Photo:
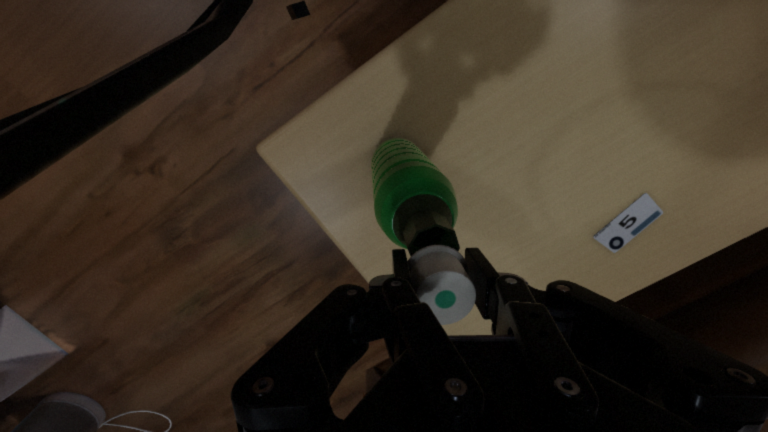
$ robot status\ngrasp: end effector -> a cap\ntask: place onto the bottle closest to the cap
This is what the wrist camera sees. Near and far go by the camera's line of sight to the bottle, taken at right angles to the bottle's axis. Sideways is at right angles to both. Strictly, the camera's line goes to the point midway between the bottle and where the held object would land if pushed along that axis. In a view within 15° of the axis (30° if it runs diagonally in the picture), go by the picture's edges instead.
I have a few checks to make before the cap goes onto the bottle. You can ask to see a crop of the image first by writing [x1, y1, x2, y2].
[370, 210, 510, 350]
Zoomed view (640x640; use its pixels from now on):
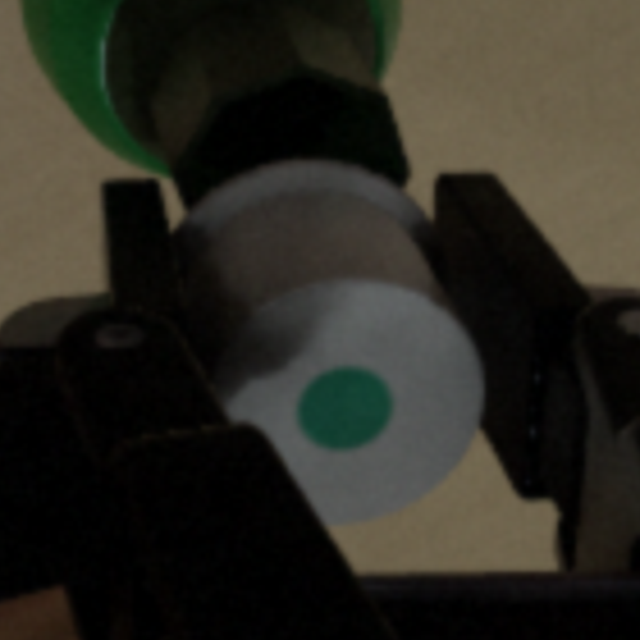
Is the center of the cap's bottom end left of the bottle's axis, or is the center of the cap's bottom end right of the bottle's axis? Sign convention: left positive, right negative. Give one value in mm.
+4.9
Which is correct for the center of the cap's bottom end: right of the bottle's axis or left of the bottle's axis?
Left
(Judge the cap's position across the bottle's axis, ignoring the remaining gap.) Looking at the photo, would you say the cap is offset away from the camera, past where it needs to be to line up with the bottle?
Yes
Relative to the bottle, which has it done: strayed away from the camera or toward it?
away
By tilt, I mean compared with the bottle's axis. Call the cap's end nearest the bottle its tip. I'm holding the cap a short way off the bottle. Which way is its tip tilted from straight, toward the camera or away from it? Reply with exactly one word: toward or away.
away
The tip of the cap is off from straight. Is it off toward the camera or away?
away
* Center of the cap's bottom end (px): x=298, y=293
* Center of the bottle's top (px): x=291, y=174
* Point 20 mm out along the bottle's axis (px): x=333, y=266
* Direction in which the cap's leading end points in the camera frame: [-0.05, -0.32, 0.95]
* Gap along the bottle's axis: 5.6 mm
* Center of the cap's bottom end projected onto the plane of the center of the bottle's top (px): x=287, y=267
